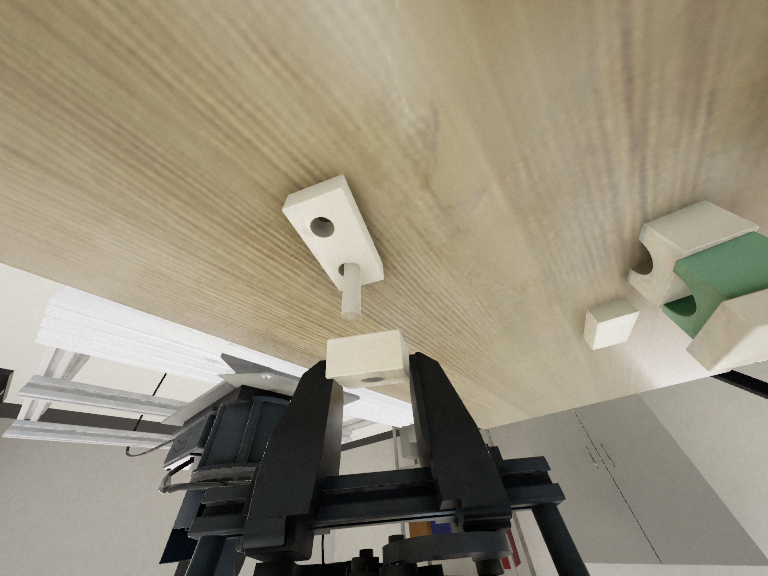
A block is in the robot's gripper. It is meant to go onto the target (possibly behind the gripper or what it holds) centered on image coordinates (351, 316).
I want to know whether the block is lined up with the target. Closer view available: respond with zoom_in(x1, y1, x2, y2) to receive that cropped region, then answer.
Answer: zoom_in(280, 260, 420, 400)
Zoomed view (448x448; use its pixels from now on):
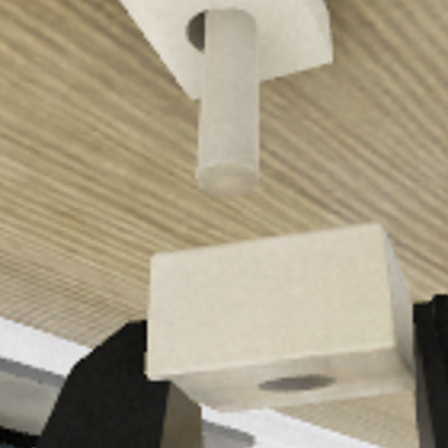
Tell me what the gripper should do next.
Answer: Tilt the block's back end 11° towards the camera, pivoting on its leading end. Move the block 8.8 mm left and 3.3 mm towards the camera. Then slide it straight on.
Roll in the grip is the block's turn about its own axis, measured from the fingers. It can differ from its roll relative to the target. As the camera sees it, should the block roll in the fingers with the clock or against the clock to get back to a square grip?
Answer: with the clock
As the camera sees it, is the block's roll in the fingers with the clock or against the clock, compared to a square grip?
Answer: against the clock
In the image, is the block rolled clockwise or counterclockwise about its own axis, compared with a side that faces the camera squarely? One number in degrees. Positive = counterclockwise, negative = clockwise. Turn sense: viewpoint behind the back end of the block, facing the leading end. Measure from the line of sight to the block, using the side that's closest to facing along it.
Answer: 13
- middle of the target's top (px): (228, 181)
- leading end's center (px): (290, 271)
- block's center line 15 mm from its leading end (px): (296, 384)
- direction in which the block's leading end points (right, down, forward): [-0.08, -0.85, 0.53]
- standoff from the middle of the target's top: 13.4 mm
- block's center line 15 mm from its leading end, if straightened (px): (295, 377)
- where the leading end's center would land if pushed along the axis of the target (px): (287, 192)
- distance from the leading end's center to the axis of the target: 9.4 mm
